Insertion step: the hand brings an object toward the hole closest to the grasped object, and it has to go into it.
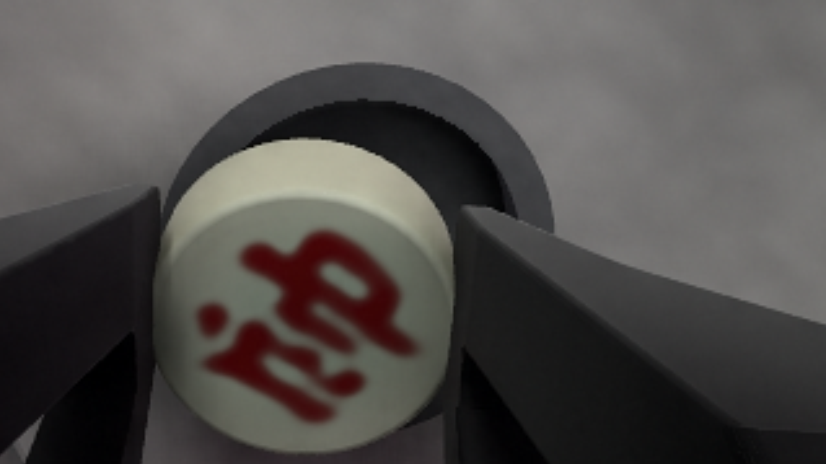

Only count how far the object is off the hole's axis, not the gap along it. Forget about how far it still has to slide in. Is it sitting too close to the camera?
Yes

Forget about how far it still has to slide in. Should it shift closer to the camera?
No

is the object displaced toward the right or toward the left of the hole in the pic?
toward the left

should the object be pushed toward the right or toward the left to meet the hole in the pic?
toward the right

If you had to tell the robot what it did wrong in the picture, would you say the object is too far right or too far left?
I'd say it's too far left.

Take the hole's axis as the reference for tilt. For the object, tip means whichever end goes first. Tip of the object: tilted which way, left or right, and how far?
9° to the right

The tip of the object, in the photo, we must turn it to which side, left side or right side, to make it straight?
left

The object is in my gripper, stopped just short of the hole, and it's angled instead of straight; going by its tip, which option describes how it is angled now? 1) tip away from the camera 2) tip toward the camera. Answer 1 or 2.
2

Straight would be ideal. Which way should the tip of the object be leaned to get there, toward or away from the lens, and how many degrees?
Away from the lens, 4°
